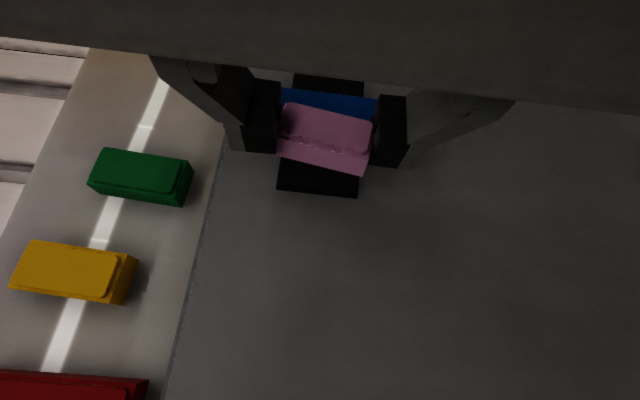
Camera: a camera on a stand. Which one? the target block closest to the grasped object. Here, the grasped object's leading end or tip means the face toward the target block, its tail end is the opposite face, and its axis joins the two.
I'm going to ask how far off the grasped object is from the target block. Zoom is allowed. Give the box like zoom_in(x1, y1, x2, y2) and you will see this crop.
zoom_in(230, 30, 470, 270)
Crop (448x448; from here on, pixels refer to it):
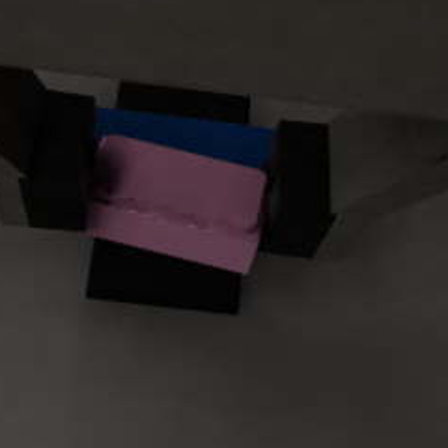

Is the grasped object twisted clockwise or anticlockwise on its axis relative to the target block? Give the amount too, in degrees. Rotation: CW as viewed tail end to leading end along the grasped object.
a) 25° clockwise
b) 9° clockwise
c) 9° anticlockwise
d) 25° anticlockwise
b

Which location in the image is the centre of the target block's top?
(181, 142)

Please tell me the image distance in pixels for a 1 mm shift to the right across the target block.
4.8

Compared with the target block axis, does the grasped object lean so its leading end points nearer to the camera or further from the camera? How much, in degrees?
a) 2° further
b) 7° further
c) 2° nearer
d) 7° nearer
d

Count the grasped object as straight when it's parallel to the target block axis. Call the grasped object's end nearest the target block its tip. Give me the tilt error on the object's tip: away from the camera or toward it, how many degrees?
Toward the camera, 7°

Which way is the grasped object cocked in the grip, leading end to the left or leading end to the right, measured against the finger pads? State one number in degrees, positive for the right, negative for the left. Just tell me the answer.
0

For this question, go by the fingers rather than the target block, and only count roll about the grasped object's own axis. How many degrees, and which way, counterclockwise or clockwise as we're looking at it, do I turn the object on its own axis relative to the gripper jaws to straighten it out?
10 degrees counterclockwise

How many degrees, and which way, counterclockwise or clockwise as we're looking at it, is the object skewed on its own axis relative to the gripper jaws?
10 degrees clockwise

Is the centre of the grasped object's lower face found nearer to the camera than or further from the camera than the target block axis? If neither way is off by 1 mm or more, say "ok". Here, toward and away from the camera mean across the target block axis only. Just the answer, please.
nearer

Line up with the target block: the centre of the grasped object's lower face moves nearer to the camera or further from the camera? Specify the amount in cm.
further, 2.14 cm

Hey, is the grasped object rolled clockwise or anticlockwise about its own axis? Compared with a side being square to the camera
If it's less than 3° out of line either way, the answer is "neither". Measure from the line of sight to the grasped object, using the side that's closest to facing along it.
clockwise

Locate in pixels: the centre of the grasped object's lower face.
(172, 220)

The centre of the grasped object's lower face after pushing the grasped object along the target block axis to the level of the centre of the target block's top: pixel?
(171, 231)

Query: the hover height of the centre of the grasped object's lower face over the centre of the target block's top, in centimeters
0.40 cm

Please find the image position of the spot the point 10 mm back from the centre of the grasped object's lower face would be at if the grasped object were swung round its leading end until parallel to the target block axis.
(177, 190)

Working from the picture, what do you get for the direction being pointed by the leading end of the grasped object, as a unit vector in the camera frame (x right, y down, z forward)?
[-0.09, 0.49, 0.87]
